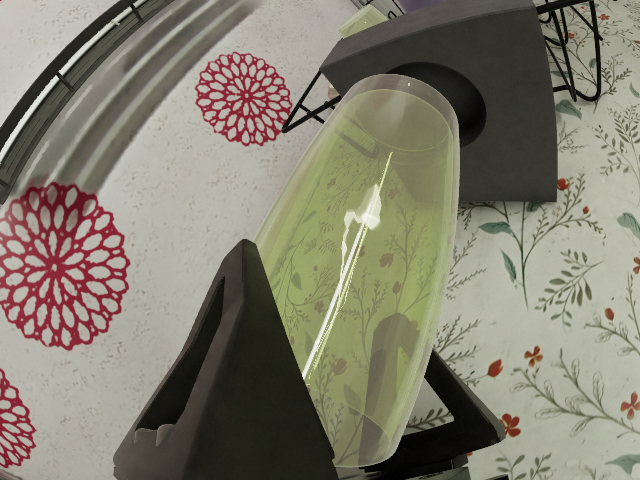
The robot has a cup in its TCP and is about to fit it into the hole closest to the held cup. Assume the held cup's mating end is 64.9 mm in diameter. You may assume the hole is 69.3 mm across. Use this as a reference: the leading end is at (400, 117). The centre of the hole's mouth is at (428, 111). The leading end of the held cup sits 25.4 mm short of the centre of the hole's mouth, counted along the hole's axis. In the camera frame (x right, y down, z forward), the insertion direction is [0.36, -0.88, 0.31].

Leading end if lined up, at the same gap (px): (422, 140)
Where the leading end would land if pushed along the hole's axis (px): (408, 89)
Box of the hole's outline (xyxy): [372, 62, 486, 151]
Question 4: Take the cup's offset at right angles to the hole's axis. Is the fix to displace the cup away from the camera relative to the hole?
Yes
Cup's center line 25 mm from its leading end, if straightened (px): (389, 152)
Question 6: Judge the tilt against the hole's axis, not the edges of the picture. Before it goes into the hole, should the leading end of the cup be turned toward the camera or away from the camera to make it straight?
away
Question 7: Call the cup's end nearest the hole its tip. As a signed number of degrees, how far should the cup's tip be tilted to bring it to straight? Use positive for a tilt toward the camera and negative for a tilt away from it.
-4°
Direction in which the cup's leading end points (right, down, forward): [0.35, -0.90, 0.24]
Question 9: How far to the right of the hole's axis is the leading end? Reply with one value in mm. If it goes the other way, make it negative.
-14.2
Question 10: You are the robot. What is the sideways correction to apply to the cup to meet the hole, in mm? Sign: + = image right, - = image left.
+14.2 mm
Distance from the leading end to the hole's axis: 18.6 mm
